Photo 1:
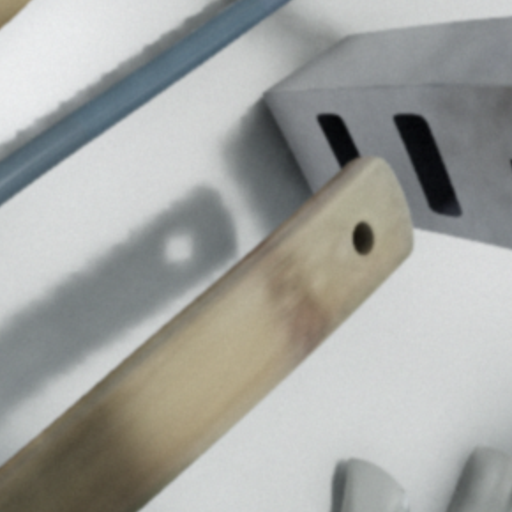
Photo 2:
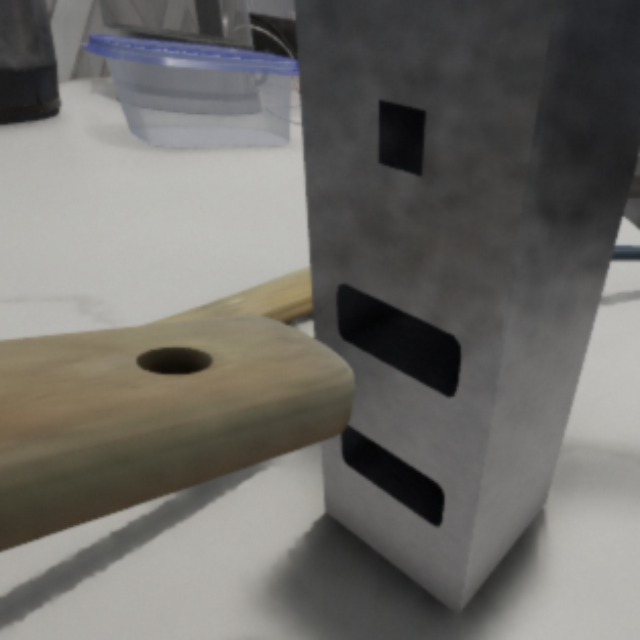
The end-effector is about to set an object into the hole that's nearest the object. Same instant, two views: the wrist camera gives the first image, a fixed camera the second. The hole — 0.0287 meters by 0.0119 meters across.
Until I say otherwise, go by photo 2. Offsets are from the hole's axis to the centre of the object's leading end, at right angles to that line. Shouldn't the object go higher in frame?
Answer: No
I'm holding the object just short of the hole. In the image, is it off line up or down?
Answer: up
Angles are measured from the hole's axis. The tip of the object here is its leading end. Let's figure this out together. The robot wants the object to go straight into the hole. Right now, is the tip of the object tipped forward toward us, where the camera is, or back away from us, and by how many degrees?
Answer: Back away from us, 5 degrees.
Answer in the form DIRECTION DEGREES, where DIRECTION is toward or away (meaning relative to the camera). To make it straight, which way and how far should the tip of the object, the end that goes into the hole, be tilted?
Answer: toward 5
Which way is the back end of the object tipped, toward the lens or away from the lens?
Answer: Toward the lens
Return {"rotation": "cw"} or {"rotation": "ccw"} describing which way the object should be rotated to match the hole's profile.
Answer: {"rotation": "cw"}
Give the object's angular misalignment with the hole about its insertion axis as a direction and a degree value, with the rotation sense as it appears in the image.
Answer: anticlockwise 2 deg
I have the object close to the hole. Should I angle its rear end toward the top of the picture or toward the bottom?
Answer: Bottom
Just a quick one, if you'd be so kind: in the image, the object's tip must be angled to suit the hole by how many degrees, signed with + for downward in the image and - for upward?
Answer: -12°
